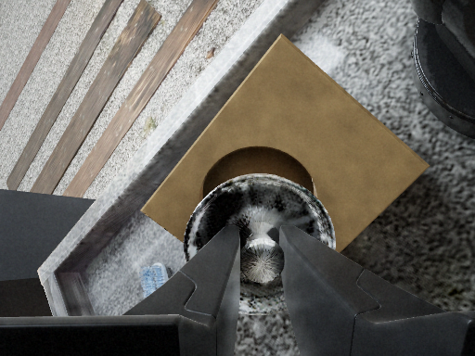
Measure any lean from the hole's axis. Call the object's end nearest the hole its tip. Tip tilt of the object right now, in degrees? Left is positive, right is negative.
+5°
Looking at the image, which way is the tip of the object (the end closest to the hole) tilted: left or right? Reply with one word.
left
